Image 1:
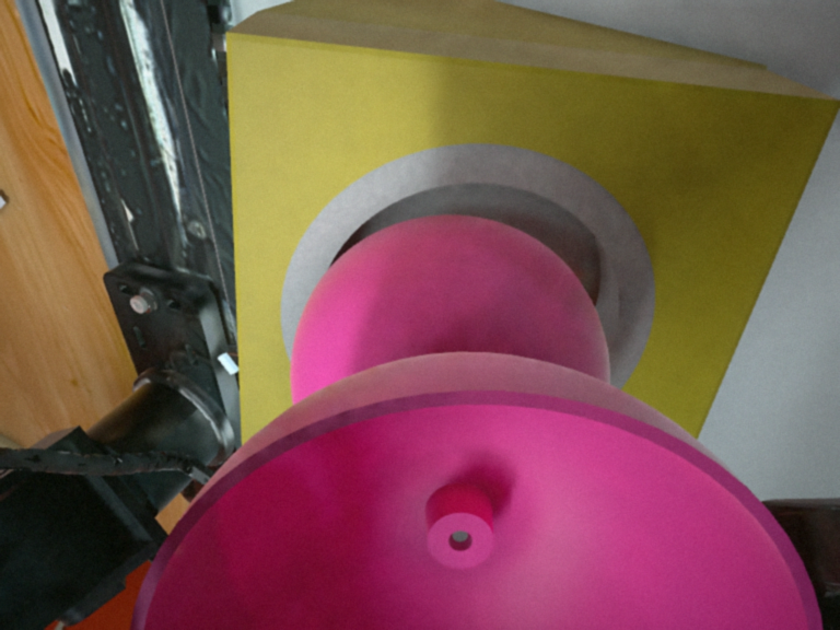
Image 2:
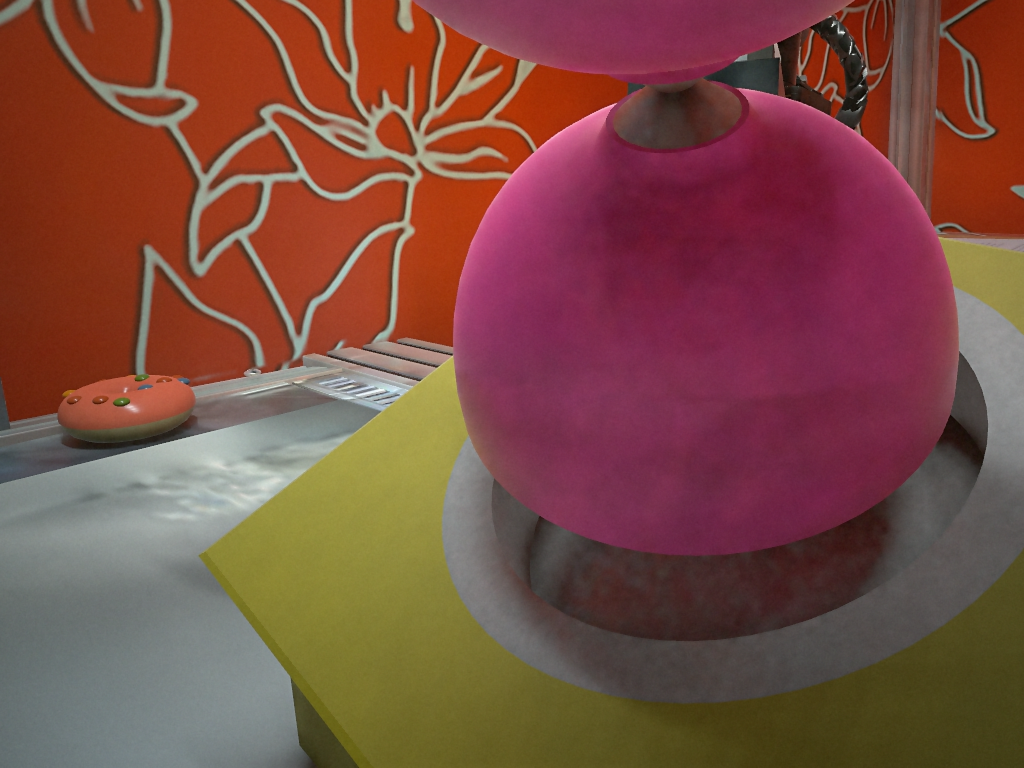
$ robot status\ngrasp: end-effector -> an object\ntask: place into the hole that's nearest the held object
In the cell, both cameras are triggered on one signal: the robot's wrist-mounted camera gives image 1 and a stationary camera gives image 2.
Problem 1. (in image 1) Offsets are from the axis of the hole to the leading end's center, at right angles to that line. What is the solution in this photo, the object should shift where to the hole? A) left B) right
B
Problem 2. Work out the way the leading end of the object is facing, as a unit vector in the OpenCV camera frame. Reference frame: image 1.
[0.01, -0.31, 0.95]
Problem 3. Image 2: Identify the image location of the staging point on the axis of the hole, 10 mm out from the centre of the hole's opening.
x=702, y=392
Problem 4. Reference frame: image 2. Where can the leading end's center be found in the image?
x=694, y=356
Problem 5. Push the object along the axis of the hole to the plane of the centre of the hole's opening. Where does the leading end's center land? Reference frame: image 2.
x=710, y=404
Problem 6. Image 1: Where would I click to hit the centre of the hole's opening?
x=468, y=327
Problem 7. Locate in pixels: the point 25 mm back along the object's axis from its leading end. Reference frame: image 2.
x=685, y=242
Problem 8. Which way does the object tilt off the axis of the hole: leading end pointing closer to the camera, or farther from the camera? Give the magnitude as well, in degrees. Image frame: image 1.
13° farther
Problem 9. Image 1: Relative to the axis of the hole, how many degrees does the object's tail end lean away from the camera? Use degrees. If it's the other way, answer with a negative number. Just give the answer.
-13
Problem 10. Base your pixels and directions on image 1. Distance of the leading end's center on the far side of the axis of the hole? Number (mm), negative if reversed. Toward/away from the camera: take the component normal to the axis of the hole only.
+4.9
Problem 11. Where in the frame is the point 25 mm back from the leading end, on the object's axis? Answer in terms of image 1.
x=451, y=409
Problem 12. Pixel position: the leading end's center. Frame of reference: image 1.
x=448, y=368
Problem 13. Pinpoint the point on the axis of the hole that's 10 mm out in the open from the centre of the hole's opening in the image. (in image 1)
x=471, y=347
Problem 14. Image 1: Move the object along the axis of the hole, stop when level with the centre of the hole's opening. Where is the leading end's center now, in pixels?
x=445, y=344
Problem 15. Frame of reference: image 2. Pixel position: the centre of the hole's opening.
x=716, y=435
